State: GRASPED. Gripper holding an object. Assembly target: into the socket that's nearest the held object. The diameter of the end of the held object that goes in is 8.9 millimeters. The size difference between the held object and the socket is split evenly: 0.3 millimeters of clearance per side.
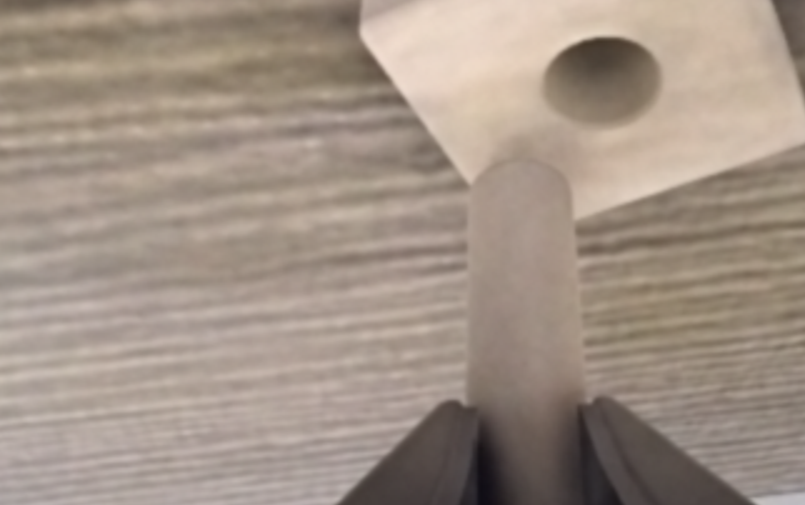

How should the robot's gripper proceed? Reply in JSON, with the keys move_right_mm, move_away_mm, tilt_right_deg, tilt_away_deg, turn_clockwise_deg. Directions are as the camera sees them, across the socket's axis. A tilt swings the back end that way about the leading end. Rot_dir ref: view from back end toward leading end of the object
{"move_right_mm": 7.7, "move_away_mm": -7.9, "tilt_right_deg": 2, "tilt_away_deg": 0, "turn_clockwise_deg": 0}
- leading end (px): [520, 191]
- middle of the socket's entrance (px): [602, 88]
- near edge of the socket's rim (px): [599, 41]
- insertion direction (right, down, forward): [-0.08, -0.72, 0.69]
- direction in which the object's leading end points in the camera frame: [-0.05, -0.73, 0.68]
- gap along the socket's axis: 3.2 mm
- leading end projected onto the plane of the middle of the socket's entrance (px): [519, 165]
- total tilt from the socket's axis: 2°
